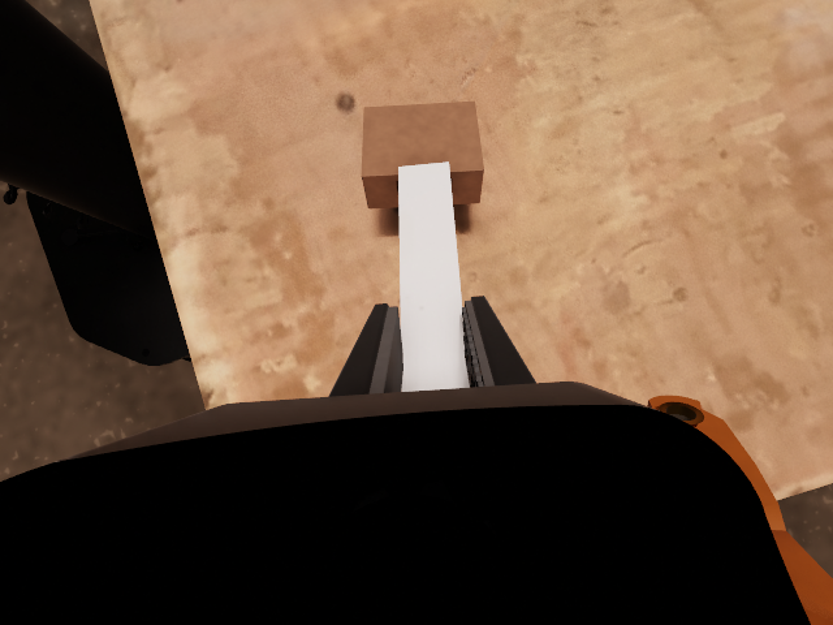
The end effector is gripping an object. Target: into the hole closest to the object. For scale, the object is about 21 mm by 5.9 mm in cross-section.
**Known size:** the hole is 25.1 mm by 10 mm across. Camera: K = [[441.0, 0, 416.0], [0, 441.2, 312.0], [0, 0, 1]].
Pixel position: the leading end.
(424, 169)

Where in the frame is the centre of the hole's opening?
(424, 187)

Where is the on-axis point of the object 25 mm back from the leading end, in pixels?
(426, 215)

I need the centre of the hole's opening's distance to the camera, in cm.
20.8 cm

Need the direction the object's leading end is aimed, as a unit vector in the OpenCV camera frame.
[-0.03, -0.88, 0.48]

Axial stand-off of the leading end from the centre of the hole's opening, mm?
4.5 mm

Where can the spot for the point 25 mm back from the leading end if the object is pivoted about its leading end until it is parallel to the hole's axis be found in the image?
(426, 216)

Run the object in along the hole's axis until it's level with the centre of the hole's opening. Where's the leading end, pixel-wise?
(423, 162)

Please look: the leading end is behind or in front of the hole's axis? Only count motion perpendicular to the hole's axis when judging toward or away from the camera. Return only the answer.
in front

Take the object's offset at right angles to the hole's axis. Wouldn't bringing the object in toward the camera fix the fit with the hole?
No

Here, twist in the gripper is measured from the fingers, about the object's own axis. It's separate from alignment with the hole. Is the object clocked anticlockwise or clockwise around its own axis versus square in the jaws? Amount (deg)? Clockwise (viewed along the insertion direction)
1.1° anticlockwise

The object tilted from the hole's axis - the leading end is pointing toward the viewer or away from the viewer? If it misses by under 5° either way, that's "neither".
neither

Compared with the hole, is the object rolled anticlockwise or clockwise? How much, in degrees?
3.2° anticlockwise
